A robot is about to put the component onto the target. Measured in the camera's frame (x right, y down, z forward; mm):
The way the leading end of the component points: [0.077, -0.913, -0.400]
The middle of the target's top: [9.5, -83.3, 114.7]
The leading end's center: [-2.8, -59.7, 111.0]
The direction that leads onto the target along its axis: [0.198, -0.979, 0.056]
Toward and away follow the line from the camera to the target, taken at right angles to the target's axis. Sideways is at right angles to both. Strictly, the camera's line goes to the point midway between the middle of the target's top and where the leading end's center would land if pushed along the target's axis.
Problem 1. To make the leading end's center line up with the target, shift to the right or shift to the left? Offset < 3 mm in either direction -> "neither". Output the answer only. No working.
right
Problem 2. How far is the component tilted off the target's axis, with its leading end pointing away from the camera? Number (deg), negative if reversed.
-26
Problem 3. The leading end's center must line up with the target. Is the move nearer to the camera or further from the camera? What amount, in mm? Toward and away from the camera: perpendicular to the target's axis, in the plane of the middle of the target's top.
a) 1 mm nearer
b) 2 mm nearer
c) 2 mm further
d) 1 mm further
c
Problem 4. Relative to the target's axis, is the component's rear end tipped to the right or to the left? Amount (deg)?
9 degrees right
